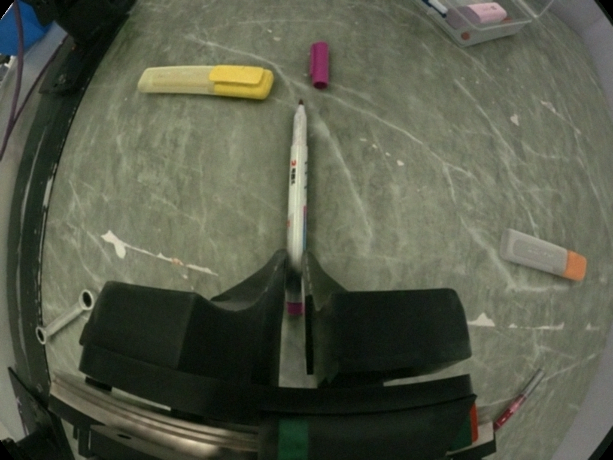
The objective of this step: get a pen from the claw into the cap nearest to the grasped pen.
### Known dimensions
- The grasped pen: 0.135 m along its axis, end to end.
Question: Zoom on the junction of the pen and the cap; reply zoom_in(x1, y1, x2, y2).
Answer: zoom_in(240, 30, 350, 140)
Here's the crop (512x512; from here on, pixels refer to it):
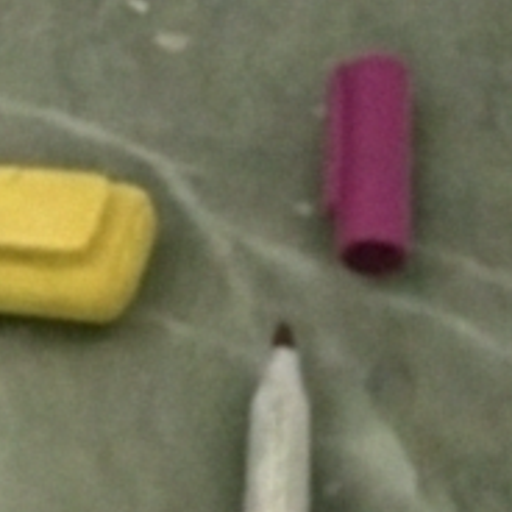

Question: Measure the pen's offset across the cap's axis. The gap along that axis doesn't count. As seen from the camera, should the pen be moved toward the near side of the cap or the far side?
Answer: far

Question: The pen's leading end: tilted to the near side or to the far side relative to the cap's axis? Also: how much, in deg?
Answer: Far side, 1°
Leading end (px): (283, 322)
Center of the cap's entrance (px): (372, 257)
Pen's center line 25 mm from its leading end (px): (277, 475)
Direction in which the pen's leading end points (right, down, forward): [0.03, -1.00, 0.06]
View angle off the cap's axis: 55°
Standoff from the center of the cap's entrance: 17.2 mm
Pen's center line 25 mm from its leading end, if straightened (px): (277, 476)
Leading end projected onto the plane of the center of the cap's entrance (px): (288, 228)
